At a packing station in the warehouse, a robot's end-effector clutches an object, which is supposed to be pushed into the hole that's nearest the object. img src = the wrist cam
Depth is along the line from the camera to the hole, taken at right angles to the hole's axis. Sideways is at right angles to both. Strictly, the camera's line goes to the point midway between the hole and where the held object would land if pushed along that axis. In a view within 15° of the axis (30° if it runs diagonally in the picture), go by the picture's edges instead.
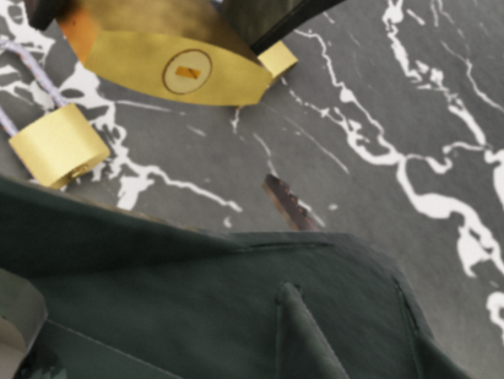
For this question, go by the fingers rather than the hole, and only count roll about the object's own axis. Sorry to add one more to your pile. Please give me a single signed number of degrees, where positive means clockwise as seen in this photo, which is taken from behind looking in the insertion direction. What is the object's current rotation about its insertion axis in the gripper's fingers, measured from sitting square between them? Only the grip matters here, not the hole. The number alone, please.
-15
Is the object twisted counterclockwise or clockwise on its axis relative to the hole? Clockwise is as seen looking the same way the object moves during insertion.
Counterclockwise
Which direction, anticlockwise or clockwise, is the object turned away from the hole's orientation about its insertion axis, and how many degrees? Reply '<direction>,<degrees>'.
anticlockwise,14
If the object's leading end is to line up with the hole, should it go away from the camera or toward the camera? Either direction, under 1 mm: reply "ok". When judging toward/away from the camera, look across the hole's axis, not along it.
Toward
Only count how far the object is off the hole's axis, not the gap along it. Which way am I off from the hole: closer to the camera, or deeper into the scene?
Deeper into the scene.
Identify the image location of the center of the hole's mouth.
(188, 72)
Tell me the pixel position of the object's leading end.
(266, 177)
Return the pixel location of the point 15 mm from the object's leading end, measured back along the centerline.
(303, 228)
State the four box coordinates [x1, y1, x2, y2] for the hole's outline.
[174, 65, 201, 79]
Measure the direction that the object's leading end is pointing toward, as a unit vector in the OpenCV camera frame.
[-0.49, -0.62, 0.61]
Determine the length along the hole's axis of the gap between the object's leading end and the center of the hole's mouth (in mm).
32.6 mm
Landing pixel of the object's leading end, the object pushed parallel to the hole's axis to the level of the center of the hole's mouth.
(196, 84)
